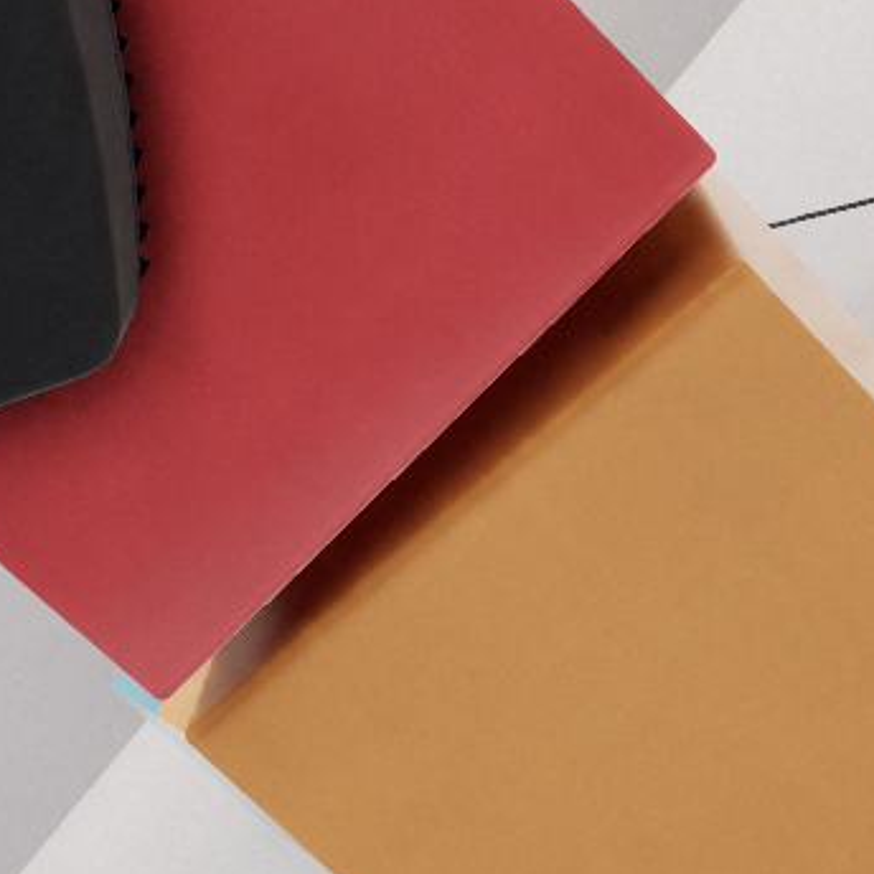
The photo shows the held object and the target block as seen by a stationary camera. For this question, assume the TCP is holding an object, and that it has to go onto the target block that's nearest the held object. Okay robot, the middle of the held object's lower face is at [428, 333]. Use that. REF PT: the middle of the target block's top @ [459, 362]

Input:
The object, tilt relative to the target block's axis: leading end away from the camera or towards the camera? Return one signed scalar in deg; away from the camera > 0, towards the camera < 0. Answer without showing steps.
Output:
-1
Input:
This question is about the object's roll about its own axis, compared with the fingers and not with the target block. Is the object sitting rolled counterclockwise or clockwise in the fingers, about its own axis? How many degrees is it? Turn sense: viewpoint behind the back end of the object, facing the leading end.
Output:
8° counterclockwise
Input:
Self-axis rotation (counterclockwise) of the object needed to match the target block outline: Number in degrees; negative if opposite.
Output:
-8
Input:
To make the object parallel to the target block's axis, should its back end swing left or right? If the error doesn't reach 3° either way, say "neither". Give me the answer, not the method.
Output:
neither
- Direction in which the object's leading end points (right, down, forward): [0.70, 0.70, 0.14]
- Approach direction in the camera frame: [0.68, 0.72, 0.15]
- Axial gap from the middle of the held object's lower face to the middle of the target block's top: 3 mm
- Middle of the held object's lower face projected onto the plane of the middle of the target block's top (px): [458, 364]
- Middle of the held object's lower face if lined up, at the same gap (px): [428, 331]
